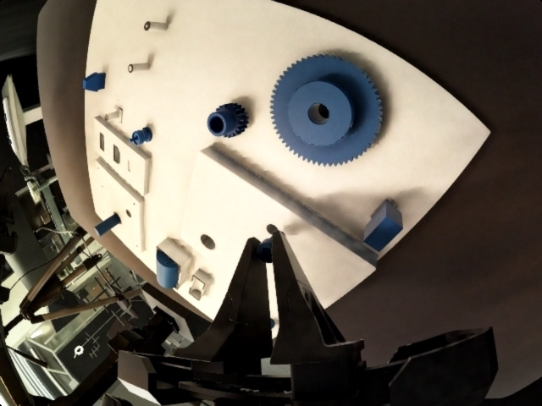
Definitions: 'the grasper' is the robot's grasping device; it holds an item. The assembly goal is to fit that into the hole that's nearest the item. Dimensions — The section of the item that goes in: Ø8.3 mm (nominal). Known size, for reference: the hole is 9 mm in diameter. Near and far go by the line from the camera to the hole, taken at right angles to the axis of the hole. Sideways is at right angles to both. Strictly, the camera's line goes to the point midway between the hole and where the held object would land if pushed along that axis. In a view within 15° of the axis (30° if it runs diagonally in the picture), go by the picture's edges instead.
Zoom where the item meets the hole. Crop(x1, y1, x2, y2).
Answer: crop(230, 180, 330, 280)
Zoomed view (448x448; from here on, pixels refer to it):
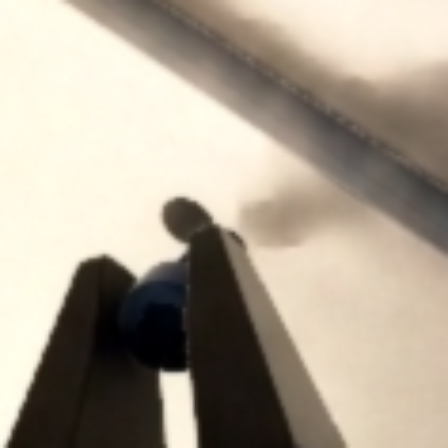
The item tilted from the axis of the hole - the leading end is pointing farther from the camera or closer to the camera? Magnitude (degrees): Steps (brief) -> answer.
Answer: Leading end at [220, 251]
20 mm back along its center line: [183, 303]
If it were straight, that would be at [163, 334]
The difference has a component of 31.1 px closer to the camera
At about 4.97 px/mm, that's 31.1 / 4.97 = 6.3 mm
Its rear end leans asin(6.3 / 20) = 18° that way, so its leading end points farther from the camera
So: Farther, 18°
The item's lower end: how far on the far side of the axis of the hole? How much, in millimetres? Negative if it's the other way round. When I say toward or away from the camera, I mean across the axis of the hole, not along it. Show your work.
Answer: Leading end at [220, 251], hole at [187, 222]
Gap along the axis ≈ 5.8 mm
Pushed straight in, it lands at [235, 230]
Its miss has a component of 21.7 px closer to the camera
Scale that way ≈ 4.73 px/mm
Offset = 21.7 / 4.73 = 4.6 mm
So: -4.6
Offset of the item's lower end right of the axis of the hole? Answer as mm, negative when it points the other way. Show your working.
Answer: Leading end at [220, 251], hole at [187, 222]
Gap along the axis ≈ 5.8 mm
Pushed straight in, it lands at [235, 230]
Its miss has a component of 43.6 px right
Scale that way ≈ 6.42 px/mm
Offset = 43.6 / 6.42 = 6.8 mm
So: +6.8
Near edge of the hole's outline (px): [199, 204]
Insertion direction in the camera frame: [0.42, -0.46, 0.78]
